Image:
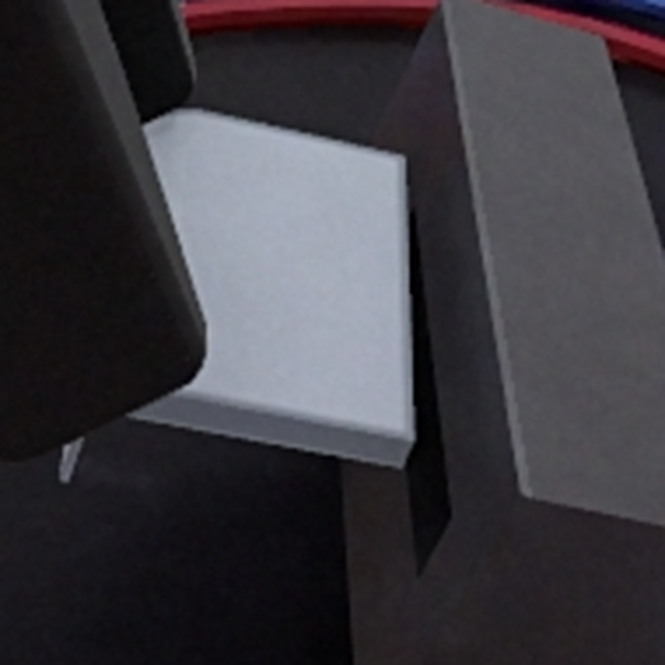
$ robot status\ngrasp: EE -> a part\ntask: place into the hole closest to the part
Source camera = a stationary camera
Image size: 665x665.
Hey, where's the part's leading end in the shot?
(404, 299)

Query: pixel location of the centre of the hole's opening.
(415, 377)

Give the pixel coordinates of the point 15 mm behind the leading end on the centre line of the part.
(191, 255)

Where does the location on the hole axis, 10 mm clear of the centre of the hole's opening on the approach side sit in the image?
(283, 347)

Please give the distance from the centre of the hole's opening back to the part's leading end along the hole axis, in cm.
0.39 cm

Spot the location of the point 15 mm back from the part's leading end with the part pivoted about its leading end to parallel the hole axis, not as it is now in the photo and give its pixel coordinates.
(196, 250)

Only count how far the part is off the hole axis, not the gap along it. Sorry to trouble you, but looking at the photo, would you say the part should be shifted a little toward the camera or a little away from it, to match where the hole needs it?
away

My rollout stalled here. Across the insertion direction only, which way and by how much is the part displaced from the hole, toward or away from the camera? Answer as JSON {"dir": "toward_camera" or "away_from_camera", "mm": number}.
{"dir": "toward_camera", "mm": 5.6}

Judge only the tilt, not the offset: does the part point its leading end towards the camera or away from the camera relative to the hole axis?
Towards

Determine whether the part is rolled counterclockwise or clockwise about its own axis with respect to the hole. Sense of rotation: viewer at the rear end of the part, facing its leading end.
Clockwise

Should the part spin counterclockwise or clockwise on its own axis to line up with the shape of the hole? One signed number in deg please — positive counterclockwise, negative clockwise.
+2.7

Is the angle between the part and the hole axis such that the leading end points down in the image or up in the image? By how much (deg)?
Up, 1.4 degrees

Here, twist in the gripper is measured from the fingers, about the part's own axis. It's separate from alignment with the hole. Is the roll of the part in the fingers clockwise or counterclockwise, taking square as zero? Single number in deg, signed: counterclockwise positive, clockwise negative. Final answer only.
+0.8
